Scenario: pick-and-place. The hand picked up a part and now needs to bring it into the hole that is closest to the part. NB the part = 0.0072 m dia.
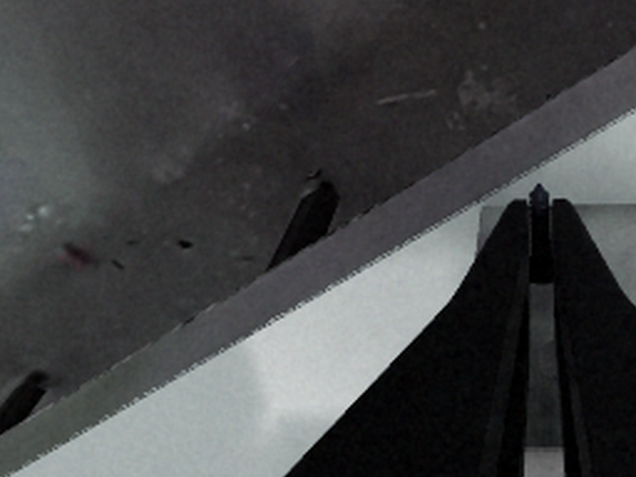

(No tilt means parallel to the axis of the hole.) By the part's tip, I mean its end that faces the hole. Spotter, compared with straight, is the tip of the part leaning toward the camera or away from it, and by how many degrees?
Toward the camera, 6°

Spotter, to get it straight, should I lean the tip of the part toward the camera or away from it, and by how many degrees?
Away from the camera, 6°

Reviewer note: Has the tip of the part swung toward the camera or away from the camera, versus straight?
The tip has swung 6° toward the camera.

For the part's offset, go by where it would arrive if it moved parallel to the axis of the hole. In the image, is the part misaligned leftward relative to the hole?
Yes

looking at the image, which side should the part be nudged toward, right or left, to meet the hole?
right

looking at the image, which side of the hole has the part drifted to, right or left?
left

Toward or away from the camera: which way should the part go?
Toward the camera
